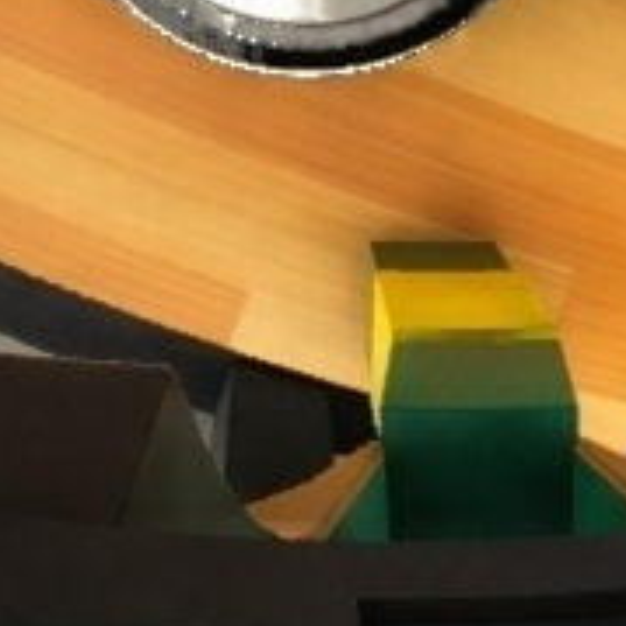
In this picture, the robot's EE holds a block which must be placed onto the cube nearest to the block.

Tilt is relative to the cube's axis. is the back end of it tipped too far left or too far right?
left

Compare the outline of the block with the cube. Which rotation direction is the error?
Counterclockwise

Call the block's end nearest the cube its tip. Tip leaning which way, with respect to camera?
Away from the camera.

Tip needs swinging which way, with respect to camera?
Toward the camera.
